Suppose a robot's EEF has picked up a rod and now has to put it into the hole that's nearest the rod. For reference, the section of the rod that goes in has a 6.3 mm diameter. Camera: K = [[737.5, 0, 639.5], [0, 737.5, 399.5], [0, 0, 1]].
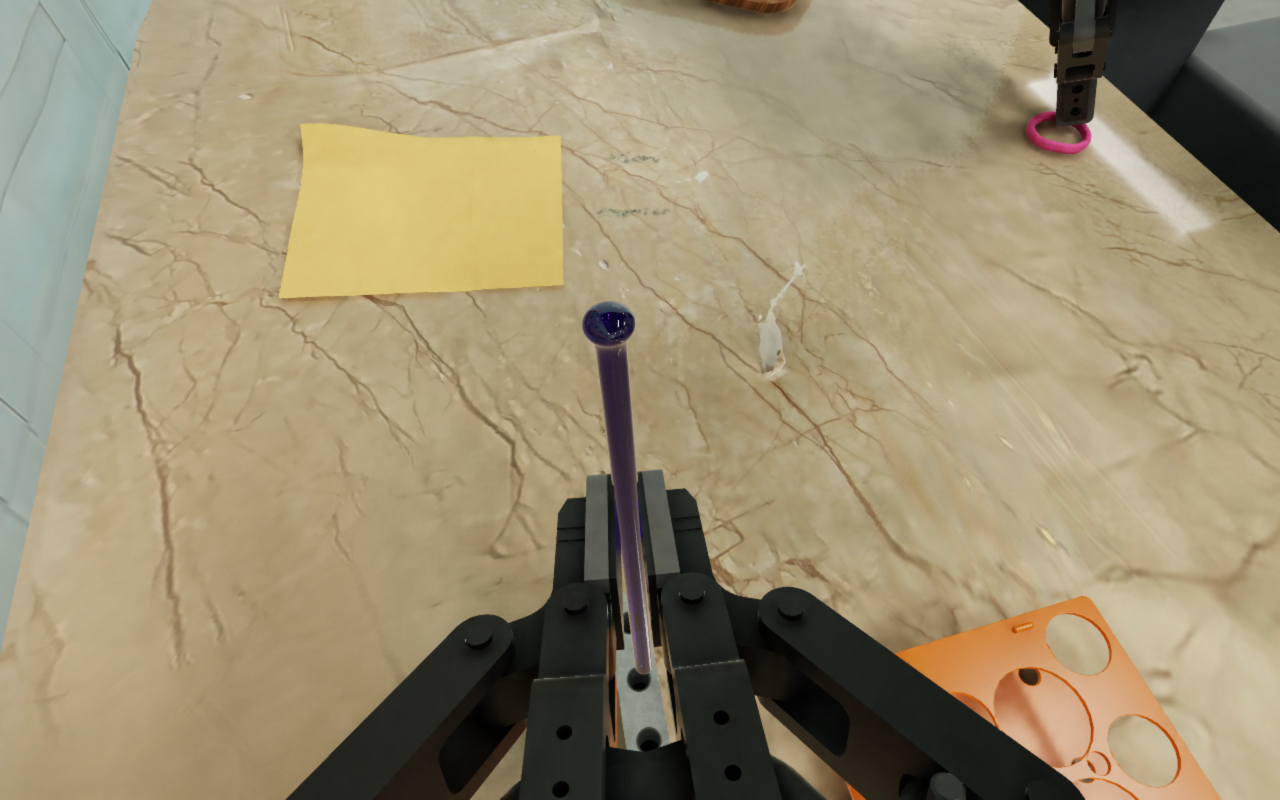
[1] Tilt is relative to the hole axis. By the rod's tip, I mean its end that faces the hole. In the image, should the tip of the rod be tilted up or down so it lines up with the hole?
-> up
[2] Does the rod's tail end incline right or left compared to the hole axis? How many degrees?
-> left, 1.4°
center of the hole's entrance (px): [638, 679]
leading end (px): [644, 668]
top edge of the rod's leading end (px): [644, 660]
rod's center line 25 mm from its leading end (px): [640, 636]
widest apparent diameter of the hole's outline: 22 px
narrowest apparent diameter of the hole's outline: 21 px
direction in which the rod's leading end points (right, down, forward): [0.05, 0.68, 0.73]
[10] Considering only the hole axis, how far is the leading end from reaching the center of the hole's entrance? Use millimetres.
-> Unclear when looking along the axis: roughly 0 to 22 mm. A look from the side would settle it.
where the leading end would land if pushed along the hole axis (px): [644, 677]
